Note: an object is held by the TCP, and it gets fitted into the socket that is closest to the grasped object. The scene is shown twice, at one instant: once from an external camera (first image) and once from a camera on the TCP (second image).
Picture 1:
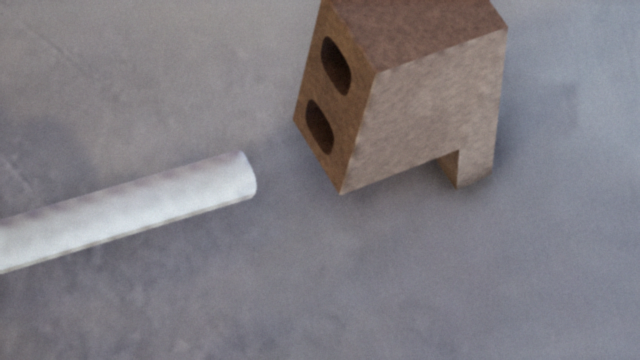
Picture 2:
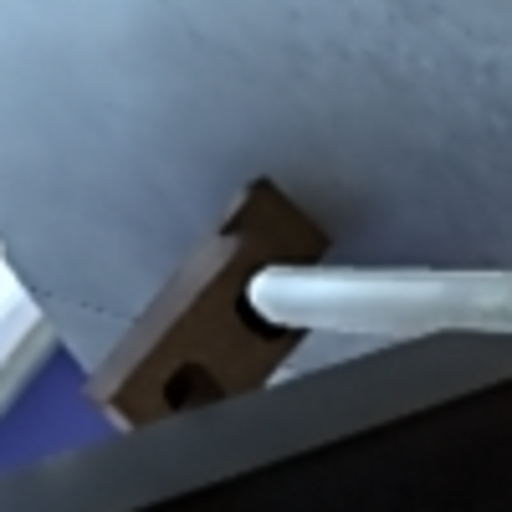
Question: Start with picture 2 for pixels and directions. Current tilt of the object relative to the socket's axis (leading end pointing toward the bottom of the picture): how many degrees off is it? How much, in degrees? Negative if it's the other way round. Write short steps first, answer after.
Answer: Leading end at (273, 296)
50 mm back along its center line: (391, 296)
If it were straight, that would be at (362, 292)
The difference has a component of 4.5 px toward the bottom of the picture
At about 6.02 px/mm, that's 4.5 / 6.02 = 0.7 mm
Its rear end leans asin(0.7 / 50) = 1° that way, so its leading end points toward the top of the picture
=> -1

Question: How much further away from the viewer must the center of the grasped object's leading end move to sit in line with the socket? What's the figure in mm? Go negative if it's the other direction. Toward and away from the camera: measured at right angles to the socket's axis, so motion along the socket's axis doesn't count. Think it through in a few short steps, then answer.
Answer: Picture 2: leading end at (273, 296), socket at (266, 309)
Picture 1: leading end at (249, 172), socket at (319, 127)
Let g be the gap along the axis, d the offset away from picture 2's camera, and s the offset downward in picture 2
s ≈ -2.8 mm
In picture 2 it looks 1.4 mm out along the axis: 0.29 g + 0.96 d + 0.01 s = 1.4
In picture 1 it looks 18.5 mm out along the axis: 0.92 g + 0.37 d - 0.12 s = 18.5
Solving: g = 21.8 mm, d = -5.1 mm
=> 5.1

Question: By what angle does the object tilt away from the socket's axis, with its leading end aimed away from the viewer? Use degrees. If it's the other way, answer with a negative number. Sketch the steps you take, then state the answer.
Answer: Leading end at (273, 296)
50 mm back along its center line: (391, 296)
If it were straight, that would be at (362, 292)
The difference has a component of 29.9 px away from the viewer
At about 5.59 px/mm, that's 29.9 / 5.59 = 5.3 mm
Its rear end leans asin(5.3 / 50) = 6° that way, so its leading end points toward the viewer
=> -6

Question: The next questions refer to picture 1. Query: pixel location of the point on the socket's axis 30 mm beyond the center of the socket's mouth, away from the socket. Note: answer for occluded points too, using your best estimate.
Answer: (205, 169)

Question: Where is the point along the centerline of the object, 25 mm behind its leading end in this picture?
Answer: (146, 205)

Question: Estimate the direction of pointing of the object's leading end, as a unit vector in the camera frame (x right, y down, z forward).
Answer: [0.91, -0.29, 0.29]

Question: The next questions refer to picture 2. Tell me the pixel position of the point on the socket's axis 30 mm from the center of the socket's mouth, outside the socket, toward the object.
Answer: (311, 309)

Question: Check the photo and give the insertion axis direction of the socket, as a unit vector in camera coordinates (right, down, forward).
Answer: [-0.48, 0.04, 0.88]

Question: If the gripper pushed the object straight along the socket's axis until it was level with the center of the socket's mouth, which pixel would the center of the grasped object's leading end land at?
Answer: (243, 297)

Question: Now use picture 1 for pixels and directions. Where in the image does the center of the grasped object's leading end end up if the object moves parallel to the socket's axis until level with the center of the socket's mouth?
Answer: (331, 141)

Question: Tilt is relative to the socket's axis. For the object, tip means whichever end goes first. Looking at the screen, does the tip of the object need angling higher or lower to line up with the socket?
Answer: Higher
